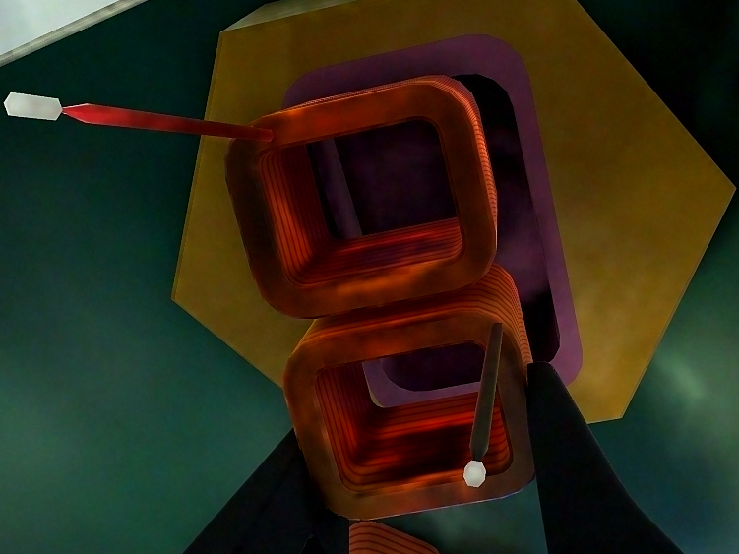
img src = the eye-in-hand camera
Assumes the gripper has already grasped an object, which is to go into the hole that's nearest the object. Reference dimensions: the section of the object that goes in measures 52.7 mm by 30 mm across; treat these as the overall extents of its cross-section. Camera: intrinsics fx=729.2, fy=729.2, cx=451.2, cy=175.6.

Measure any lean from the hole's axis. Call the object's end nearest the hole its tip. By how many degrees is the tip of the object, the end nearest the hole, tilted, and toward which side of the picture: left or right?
4° to the right
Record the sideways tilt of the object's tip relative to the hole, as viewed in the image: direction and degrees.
Right, 4°
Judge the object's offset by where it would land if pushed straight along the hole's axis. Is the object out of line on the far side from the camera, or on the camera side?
On the camera side, 1.0 mm.
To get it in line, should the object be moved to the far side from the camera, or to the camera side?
To the far side from the camera, 1.0 mm.
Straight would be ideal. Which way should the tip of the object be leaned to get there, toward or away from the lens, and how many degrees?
Toward the lens, 11°
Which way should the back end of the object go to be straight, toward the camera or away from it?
Away from the camera, by 11°.
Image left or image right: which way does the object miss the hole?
Image left
